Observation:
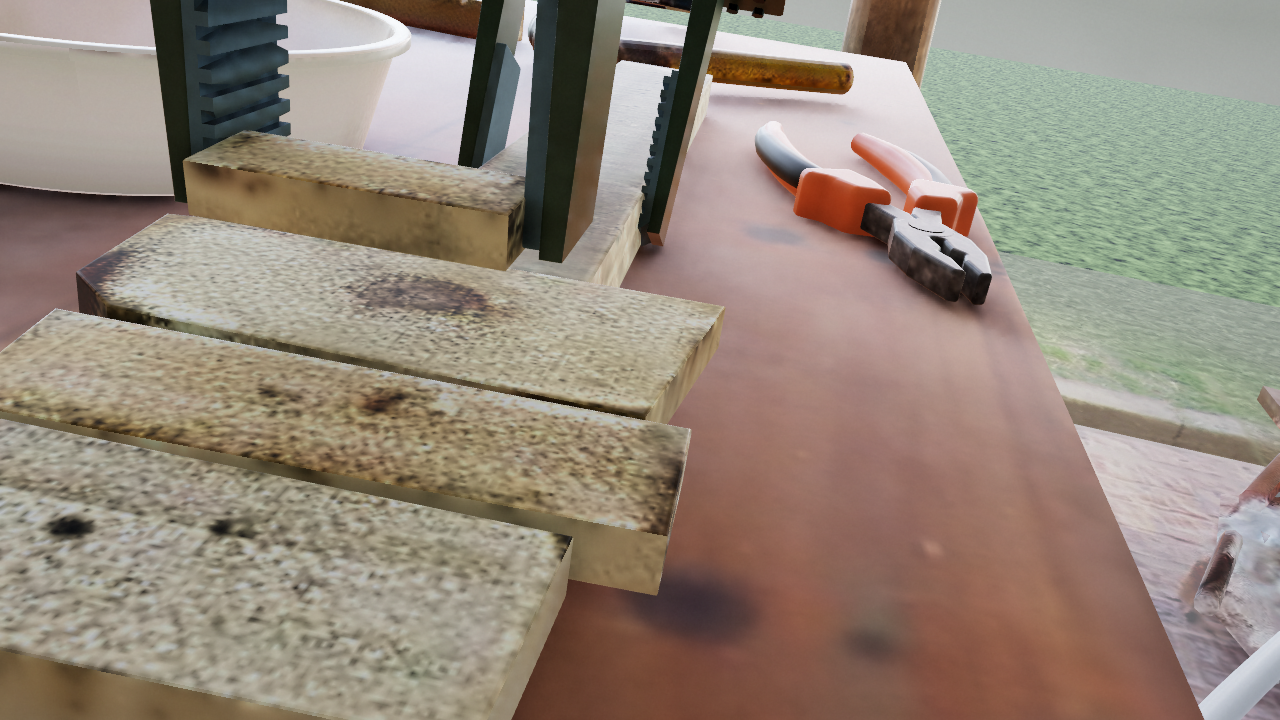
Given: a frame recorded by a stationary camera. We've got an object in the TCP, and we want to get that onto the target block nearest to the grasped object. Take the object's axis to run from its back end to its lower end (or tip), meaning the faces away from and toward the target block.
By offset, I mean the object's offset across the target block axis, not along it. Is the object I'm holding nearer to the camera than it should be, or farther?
It's nearer than it should be.
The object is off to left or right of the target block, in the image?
Left
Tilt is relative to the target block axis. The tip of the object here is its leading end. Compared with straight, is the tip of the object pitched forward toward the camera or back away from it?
The tip is pitched back away from the camera.
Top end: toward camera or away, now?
toward
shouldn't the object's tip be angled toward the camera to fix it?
yes
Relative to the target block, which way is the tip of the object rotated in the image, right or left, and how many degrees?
Right, 3 degrees
